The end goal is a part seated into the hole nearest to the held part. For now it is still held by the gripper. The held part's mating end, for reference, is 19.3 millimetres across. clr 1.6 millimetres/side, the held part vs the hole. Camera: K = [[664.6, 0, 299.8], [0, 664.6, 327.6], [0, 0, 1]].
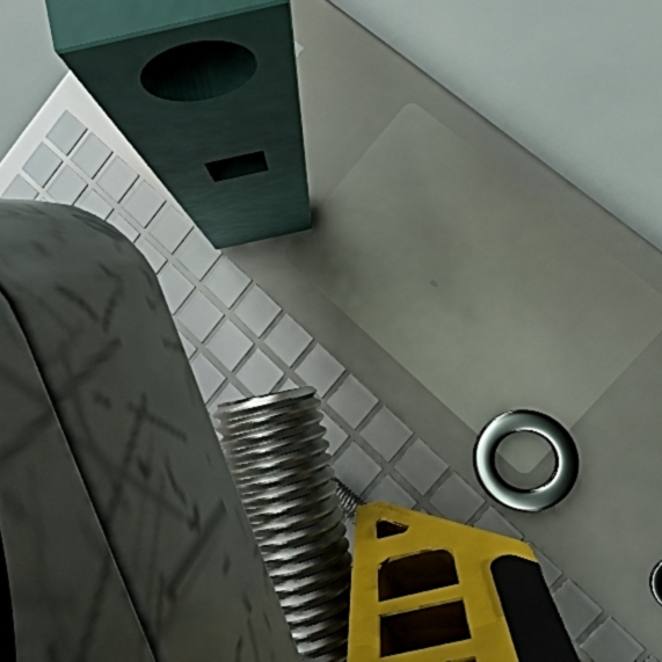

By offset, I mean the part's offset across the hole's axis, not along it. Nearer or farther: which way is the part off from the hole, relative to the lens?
Nearer
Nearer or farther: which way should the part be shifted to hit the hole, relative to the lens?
Farther
